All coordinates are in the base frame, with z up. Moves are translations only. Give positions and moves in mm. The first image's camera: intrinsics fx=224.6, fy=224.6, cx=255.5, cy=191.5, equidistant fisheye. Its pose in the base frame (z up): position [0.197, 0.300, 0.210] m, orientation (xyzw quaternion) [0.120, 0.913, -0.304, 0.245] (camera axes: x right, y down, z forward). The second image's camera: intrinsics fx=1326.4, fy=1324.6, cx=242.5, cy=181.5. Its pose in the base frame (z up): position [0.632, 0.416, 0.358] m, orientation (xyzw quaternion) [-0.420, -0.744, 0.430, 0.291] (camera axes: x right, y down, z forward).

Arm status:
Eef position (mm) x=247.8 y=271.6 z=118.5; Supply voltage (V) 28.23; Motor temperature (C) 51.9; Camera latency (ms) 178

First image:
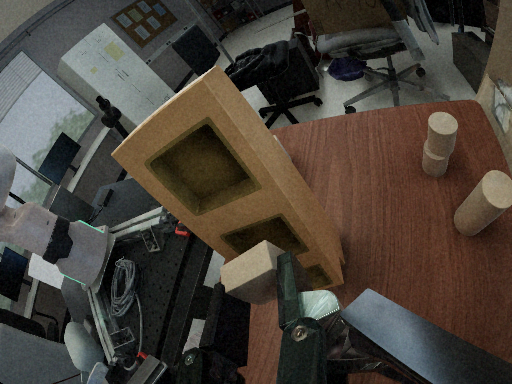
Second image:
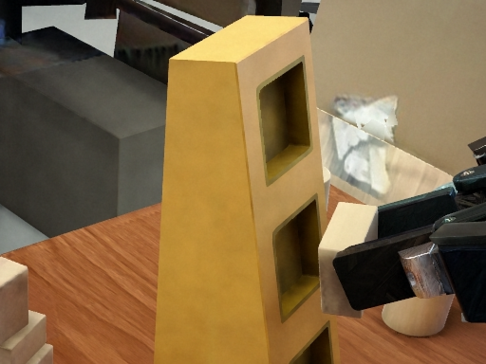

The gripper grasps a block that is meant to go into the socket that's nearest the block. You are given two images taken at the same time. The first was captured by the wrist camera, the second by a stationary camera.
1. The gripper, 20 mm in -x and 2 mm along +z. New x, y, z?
x=227.8 y=271.6 z=120.5
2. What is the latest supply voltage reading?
28.23 V
